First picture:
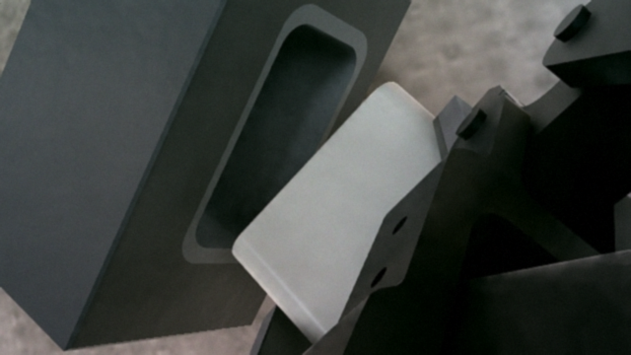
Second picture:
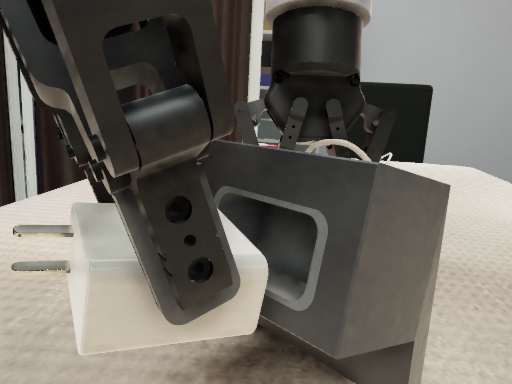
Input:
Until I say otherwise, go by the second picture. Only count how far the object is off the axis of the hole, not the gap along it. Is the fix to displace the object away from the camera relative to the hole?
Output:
No
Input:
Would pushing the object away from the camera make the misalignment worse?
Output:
Yes
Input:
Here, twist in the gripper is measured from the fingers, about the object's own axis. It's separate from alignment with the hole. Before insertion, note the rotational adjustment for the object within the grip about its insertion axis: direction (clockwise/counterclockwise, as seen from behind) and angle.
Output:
Counterclockwise, 12°
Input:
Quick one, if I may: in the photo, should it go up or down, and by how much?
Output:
Up, 8.1 mm
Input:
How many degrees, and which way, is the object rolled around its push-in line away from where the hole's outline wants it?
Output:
11° clockwise.
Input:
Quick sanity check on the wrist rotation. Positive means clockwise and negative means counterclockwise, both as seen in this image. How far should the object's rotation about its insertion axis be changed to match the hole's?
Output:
-11°
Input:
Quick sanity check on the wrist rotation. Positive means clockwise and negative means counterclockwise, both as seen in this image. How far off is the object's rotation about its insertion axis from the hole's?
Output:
11°
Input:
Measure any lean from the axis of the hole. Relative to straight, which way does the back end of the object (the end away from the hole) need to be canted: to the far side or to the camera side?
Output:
Camera side
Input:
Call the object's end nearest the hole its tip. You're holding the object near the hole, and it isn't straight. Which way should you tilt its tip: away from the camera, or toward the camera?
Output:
away
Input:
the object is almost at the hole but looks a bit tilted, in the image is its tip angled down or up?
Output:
its tip is angled up.
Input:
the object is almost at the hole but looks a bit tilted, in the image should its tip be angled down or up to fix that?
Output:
its tip should be angled down.
